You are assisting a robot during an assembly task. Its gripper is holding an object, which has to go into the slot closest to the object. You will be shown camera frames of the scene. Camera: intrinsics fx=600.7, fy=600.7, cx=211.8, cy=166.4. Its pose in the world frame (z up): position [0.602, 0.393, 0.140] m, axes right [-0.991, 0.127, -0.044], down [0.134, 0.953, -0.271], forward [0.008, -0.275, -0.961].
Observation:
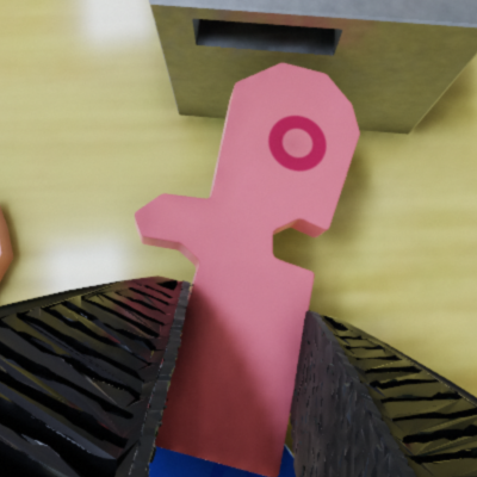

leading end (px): (301, 76)
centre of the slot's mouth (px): (265, 37)
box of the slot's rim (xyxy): [192, 18, 342, 55]
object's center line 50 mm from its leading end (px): (233, 352)
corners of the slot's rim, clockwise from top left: (192, 18), (342, 29), (333, 55), (196, 45)
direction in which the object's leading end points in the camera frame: [0.26, -0.91, 0.31]
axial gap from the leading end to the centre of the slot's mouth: 4 mm
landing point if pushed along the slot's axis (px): (302, 54)
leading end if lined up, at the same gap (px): (263, 60)

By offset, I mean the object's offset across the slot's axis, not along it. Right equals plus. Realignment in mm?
-7 mm

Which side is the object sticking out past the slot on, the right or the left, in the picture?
right

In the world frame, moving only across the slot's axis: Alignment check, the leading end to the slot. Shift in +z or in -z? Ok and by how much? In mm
+z, 5 mm

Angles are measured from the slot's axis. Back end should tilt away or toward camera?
away

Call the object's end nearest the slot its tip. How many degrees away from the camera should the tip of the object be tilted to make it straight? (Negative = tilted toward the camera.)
-4°

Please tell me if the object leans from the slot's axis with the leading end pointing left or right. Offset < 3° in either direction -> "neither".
right

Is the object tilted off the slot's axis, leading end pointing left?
no

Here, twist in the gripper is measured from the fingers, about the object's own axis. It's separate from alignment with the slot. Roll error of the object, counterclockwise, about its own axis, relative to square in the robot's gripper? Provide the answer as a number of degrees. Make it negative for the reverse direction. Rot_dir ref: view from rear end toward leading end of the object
0

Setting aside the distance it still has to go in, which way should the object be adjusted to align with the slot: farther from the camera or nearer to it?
Nearer

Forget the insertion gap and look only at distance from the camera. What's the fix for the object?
Move it toward the camera.

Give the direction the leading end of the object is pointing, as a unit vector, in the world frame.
[-0.38, -0.92, -0.06]

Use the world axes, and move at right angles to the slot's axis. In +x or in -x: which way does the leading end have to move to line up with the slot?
+x

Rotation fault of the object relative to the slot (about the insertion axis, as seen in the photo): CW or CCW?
CW

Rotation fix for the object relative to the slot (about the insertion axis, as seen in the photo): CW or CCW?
CCW

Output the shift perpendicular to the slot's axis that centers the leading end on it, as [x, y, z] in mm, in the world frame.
[6.9, -1.6, 5.5]
